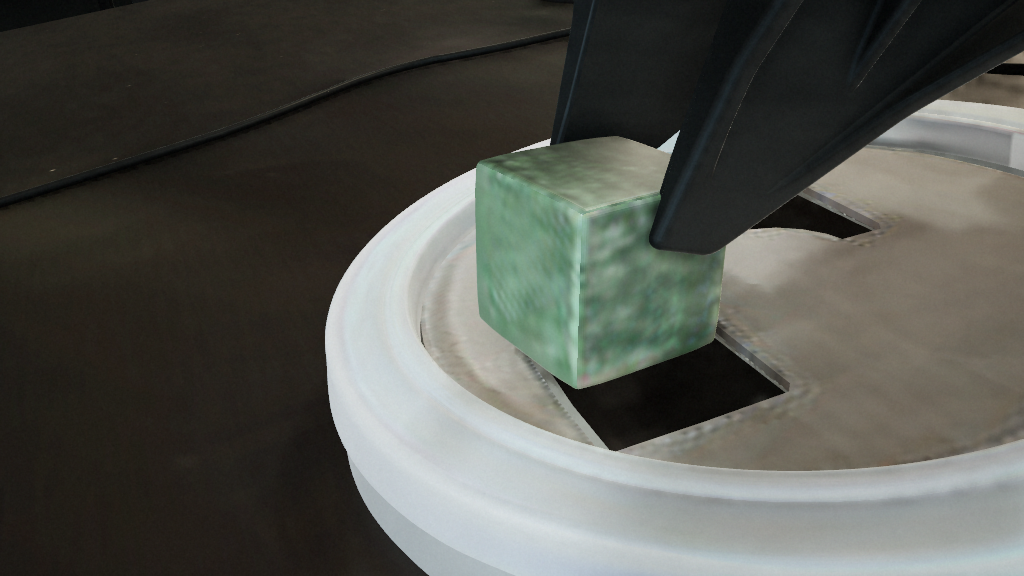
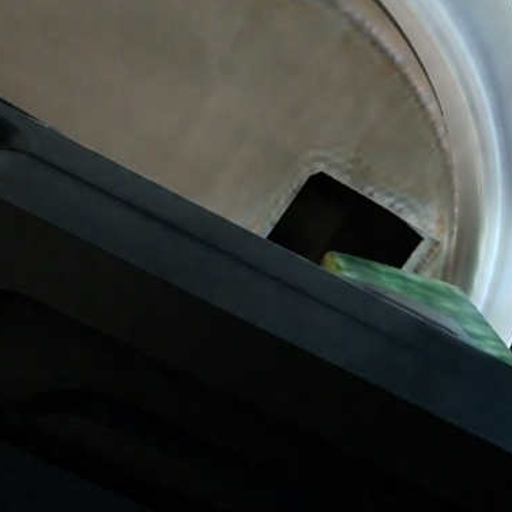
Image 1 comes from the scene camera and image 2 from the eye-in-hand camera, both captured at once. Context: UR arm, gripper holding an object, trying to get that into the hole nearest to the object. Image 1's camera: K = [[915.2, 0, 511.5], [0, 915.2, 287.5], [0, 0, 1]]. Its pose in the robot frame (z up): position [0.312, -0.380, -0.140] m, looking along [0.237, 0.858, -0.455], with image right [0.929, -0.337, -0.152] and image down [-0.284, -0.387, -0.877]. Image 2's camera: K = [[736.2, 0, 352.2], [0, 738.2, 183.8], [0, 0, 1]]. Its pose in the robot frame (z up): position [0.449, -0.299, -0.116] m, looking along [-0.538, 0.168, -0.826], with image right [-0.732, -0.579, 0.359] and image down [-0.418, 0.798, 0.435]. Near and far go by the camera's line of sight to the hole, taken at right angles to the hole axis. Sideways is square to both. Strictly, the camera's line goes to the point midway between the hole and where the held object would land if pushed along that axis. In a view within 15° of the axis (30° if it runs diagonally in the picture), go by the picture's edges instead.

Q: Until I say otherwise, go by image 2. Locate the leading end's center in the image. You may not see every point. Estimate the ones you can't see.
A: (364, 332)
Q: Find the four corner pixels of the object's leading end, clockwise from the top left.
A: (325, 245), (461, 284), (399, 410), (265, 382)
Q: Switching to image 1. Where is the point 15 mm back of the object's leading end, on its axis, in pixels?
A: (596, 251)
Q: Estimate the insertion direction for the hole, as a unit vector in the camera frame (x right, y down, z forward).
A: [0.15, 0.88, 0.46]
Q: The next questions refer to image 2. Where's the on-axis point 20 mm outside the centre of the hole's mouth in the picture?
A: (367, 344)
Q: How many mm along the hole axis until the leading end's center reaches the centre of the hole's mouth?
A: 8 mm
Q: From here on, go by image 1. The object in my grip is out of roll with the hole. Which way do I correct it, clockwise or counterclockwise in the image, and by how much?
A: Clockwise, by 12.9°.
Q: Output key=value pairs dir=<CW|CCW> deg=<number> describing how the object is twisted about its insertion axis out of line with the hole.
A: dir=CCW deg=12.9
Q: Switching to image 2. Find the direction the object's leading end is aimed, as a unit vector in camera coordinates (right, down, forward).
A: [-0.25, -0.35, 0.90]
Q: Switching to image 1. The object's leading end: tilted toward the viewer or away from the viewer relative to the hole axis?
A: toward
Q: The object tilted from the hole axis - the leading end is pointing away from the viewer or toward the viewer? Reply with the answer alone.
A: toward
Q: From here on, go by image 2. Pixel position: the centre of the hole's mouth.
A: (329, 281)
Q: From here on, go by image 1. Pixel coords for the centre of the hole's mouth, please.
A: (648, 368)
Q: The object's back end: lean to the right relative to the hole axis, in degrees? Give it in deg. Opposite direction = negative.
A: 8.5
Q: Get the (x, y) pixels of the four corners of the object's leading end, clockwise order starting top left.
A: (474, 320), (607, 281), (719, 345), (575, 396)
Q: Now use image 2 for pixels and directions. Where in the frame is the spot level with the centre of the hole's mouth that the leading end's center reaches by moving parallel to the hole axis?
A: (349, 307)
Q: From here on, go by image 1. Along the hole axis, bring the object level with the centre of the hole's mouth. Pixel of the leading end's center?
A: (599, 373)
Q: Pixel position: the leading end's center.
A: (593, 332)
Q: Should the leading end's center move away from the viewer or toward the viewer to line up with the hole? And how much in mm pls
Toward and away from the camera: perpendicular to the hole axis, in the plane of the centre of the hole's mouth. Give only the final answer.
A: 0 mm
